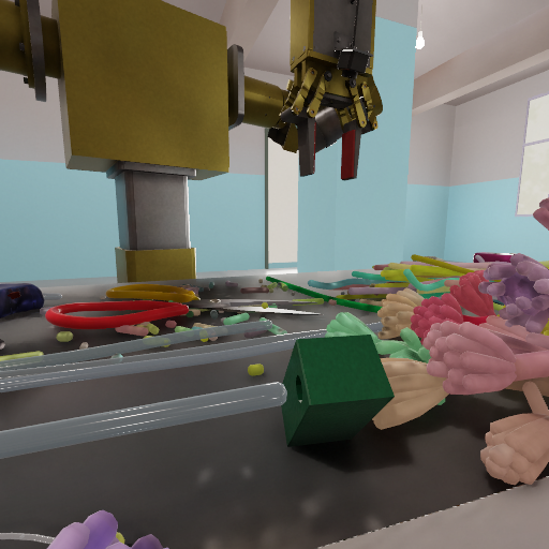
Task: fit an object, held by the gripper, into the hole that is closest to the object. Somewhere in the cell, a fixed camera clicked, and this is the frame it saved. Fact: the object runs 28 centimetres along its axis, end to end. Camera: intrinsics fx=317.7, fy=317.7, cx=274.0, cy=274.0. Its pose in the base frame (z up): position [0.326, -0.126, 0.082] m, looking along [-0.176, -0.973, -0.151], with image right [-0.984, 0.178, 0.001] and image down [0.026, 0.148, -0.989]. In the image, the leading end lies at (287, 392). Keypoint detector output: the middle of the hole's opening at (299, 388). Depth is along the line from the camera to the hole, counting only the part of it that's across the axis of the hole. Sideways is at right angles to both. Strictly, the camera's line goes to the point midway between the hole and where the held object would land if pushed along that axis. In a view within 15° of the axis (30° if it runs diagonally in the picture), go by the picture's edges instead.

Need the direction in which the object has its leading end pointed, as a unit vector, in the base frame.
[-0.99, 0.01, 0.10]
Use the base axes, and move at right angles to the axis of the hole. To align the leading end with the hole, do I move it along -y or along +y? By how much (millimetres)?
0.1 mm +y
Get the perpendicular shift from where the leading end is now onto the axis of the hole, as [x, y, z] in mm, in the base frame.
[0.0, 0.1, 0.8]
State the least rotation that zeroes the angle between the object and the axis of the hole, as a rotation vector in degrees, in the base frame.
[0, -6, 1]
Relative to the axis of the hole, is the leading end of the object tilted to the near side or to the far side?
Near side
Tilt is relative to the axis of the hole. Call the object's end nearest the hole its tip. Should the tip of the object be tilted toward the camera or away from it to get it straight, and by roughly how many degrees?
Away from the camera, 4°
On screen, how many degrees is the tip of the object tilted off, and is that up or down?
5°, up
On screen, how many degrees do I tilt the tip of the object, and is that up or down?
5°, down
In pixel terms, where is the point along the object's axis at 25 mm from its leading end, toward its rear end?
(205, 407)
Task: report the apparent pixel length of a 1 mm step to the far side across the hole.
0.7
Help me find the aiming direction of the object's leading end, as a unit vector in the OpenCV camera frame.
[0.98, -0.13, 0.15]
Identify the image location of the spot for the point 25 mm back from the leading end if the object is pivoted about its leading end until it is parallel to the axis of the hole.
(204, 399)
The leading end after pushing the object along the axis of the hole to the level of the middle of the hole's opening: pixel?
(298, 390)
